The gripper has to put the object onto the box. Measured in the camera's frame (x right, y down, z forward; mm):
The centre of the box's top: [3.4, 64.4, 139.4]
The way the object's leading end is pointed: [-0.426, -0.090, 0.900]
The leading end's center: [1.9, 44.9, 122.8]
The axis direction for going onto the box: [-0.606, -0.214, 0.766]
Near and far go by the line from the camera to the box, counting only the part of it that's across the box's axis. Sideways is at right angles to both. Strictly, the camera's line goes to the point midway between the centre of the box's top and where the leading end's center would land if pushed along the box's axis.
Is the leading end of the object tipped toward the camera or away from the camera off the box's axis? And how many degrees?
Away, 14°

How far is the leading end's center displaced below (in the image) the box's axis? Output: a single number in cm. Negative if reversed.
-0.8

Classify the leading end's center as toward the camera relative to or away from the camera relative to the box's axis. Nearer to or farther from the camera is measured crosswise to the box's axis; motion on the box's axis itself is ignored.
Toward
